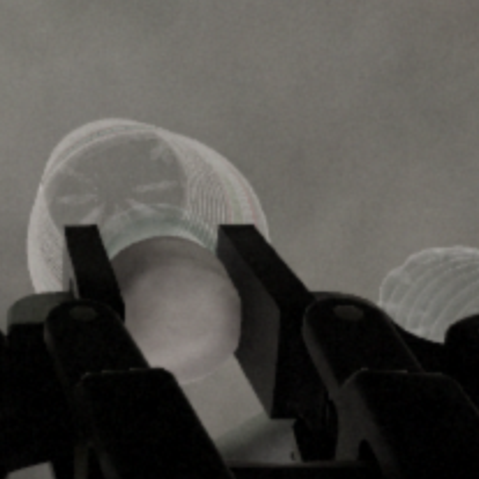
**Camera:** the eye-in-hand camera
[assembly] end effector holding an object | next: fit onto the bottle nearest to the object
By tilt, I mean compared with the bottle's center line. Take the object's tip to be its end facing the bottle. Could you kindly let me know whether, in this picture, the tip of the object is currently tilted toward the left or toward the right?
The tip is tilted toward the left.
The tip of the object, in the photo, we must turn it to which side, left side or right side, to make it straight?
right
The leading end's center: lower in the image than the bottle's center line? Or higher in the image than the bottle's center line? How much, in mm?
lower, 0.7 mm
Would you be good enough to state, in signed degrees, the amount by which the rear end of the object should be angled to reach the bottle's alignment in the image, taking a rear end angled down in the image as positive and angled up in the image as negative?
-14°
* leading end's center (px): x=161, y=298
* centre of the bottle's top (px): x=161, y=280
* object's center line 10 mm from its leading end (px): x=172, y=324
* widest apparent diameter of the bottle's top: 133 px
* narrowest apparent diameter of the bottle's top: 125 px
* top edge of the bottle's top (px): x=162, y=215
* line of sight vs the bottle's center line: 15°
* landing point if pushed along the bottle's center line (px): x=154, y=283
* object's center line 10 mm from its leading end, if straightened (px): x=168, y=311
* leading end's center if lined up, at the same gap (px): x=169, y=294
